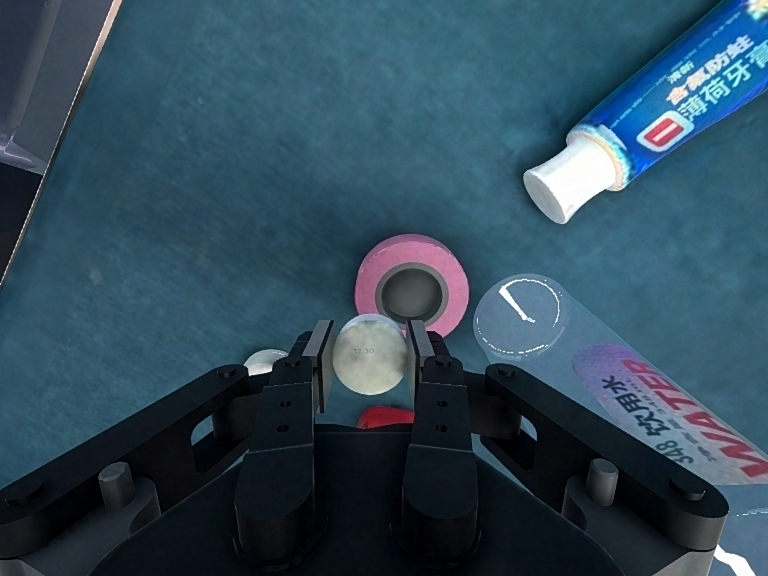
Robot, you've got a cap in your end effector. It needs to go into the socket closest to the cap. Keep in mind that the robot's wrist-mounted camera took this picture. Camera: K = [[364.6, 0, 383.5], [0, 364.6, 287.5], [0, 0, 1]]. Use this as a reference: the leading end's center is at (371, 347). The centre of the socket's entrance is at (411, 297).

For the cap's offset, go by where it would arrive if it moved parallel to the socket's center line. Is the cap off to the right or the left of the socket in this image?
The left
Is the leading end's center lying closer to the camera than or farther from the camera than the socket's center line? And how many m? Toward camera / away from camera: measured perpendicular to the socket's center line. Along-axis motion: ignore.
Farther, 0.0073 m
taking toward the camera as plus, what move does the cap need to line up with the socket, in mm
+7.3 mm
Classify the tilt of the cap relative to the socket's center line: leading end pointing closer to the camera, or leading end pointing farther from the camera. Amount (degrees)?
Farther, 16°
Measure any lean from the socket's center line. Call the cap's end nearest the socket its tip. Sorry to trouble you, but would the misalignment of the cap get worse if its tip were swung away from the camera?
Yes
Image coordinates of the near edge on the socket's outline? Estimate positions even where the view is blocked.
(410, 268)
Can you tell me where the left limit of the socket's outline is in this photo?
(381, 299)
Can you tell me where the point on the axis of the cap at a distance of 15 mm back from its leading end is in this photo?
(370, 356)
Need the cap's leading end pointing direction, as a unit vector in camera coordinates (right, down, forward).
[-0.01, -0.09, 1.00]
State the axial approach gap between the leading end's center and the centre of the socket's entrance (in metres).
0.0375 m
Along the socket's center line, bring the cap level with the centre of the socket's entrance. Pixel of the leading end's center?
(372, 312)
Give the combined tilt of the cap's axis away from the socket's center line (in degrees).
16°
